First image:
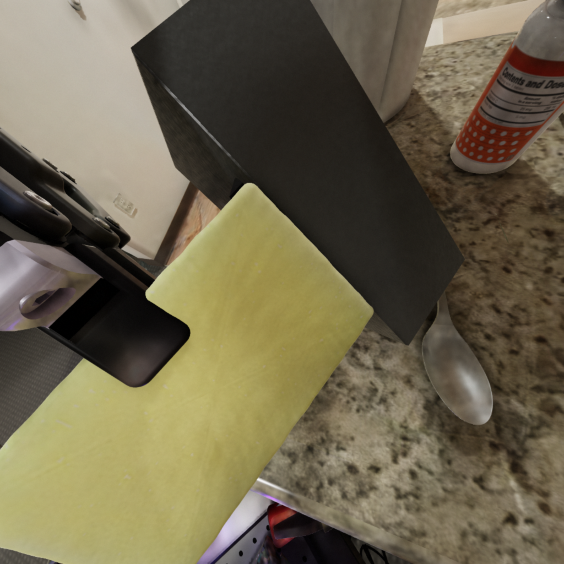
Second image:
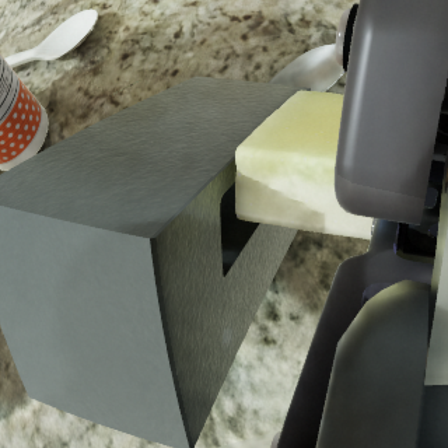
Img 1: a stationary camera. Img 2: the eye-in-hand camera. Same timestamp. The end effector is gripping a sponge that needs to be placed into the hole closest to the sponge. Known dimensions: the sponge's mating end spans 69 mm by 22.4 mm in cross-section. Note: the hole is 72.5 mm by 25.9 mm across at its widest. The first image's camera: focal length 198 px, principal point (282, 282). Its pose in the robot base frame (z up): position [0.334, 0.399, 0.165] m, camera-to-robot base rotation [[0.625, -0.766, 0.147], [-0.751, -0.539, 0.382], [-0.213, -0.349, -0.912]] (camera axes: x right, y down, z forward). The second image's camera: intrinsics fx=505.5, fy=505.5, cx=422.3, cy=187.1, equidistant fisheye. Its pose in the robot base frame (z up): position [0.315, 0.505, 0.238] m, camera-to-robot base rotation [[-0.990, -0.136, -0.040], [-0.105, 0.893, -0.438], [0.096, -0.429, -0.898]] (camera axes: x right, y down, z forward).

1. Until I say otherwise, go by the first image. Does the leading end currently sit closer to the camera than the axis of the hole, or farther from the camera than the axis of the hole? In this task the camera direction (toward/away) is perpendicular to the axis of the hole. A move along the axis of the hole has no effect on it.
Closer

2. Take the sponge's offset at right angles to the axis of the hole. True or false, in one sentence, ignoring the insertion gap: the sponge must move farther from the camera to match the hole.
True, it must move farther from the camera.

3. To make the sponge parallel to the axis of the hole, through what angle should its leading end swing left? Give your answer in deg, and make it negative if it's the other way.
0.1

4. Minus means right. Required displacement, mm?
8.2 mm

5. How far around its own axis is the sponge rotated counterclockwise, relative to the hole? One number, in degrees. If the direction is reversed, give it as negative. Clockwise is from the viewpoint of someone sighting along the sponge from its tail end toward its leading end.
1.7
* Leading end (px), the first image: (310, 254)
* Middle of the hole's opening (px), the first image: (291, 247)
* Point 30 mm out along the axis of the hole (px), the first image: (250, 297)
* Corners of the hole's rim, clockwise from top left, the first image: (235, 175), (354, 299), (324, 291), (229, 197)
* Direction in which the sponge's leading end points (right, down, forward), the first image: [0.63, -0.77, 0.15]
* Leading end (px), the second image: (267, 143)
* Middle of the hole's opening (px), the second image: (260, 189)
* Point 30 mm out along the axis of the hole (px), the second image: (346, 202)
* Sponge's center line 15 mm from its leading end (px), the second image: (311, 149)
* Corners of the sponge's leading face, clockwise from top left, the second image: (231, 147), (295, 89), (292, 141), (232, 219)
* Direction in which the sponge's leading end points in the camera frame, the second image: [-0.99, -0.14, -0.04]
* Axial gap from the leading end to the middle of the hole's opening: 1.1 mm
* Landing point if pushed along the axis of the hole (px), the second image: (264, 143)
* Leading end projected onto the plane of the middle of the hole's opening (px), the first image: (312, 251)

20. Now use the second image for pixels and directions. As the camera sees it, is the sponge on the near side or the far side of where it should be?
the near side

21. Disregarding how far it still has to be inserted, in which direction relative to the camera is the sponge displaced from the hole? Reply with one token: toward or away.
toward
